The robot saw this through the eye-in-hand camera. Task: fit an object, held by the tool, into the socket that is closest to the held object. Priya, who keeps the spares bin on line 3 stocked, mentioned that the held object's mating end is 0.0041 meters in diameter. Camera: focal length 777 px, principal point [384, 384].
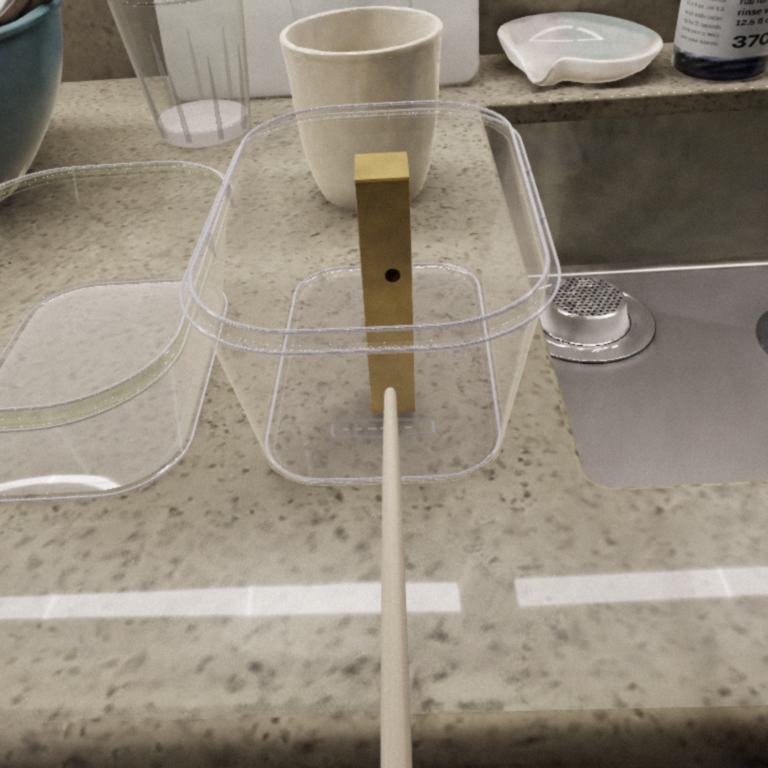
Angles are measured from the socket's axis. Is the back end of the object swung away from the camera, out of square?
Yes
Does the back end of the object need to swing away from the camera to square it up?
No
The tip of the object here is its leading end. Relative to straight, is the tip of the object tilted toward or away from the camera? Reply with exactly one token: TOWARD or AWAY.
TOWARD
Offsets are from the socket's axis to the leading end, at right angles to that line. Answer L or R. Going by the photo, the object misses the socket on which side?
L
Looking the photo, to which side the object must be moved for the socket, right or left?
Right
